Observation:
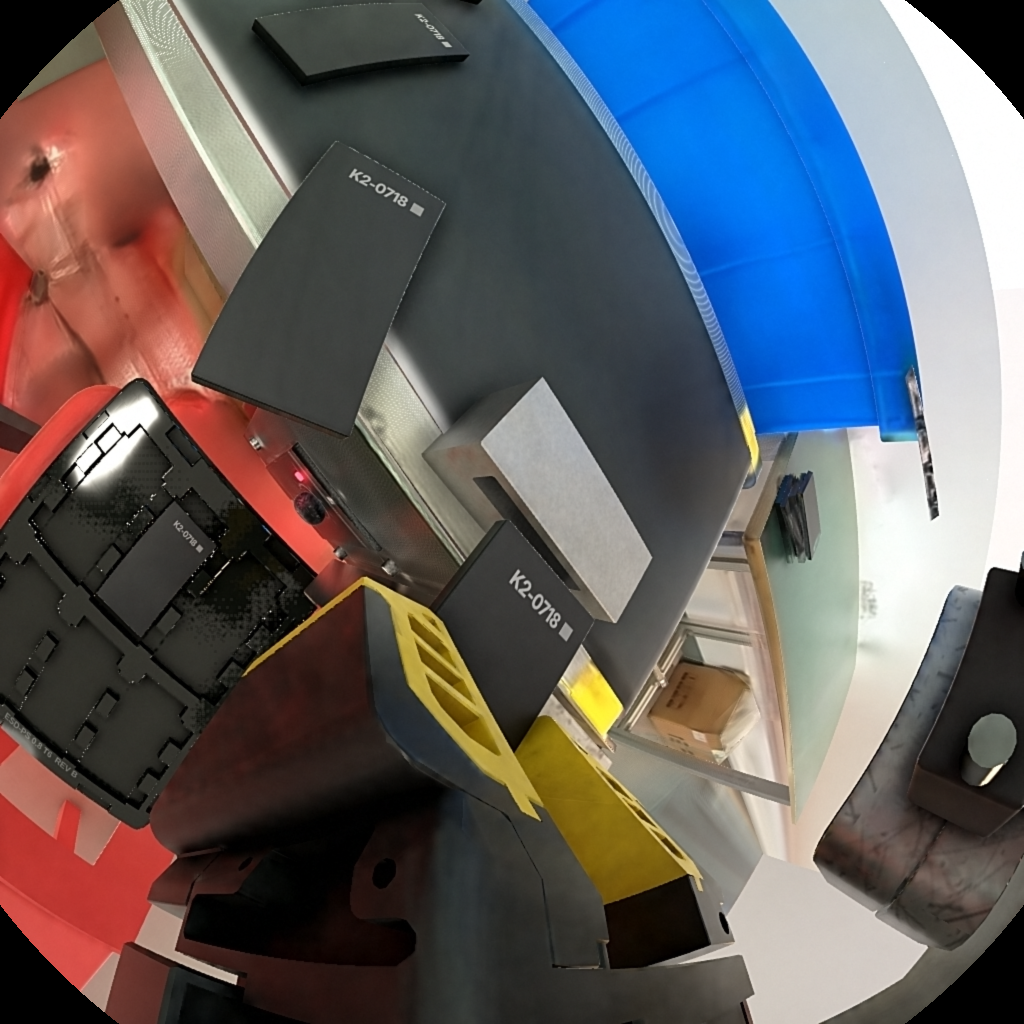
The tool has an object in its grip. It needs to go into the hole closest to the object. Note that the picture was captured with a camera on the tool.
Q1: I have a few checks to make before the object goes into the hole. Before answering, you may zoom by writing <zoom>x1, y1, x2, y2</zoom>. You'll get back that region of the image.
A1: <zoom>380, 370, 700, 690</zoom>
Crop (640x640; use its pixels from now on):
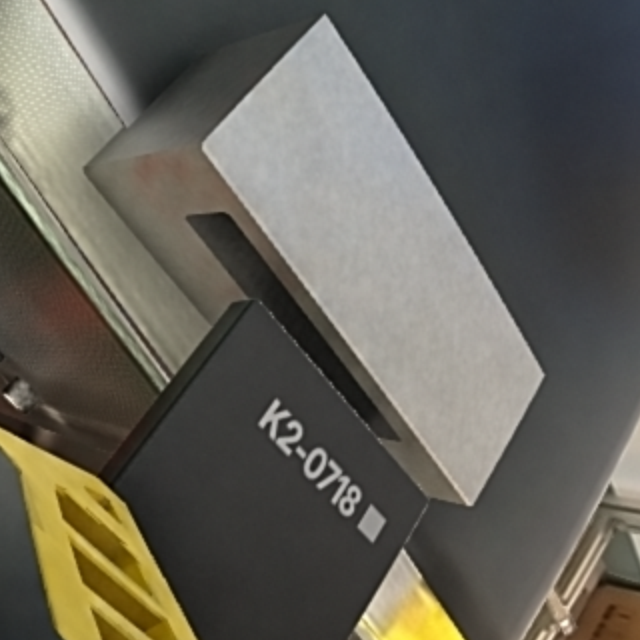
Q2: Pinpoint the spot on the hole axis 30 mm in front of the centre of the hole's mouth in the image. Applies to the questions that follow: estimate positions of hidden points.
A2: [179, 498]
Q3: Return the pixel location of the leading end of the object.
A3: [338, 406]
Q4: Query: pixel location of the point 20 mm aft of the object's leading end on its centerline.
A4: [265, 516]
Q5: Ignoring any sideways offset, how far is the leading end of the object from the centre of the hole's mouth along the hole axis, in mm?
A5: 5.5 mm
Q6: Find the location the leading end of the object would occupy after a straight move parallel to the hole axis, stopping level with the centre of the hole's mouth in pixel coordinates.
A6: [358, 377]
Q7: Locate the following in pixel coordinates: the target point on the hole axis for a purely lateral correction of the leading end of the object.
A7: [279, 364]
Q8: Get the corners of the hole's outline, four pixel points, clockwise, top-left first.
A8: [182, 215], [227, 211], [403, 442], [356, 433]
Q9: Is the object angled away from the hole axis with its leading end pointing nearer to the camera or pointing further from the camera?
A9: further
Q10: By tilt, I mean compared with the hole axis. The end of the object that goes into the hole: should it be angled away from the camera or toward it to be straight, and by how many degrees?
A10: Toward the camera, 4°
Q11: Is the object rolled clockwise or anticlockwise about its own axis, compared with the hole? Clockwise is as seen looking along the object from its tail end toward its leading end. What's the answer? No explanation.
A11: anticlockwise
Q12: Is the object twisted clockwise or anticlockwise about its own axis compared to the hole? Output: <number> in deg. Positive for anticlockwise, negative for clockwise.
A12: 6
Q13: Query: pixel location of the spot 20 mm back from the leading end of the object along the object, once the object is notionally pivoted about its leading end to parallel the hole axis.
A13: [261, 517]
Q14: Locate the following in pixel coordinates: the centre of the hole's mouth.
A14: [299, 336]
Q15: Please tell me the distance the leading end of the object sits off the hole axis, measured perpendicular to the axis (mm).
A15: 10.5
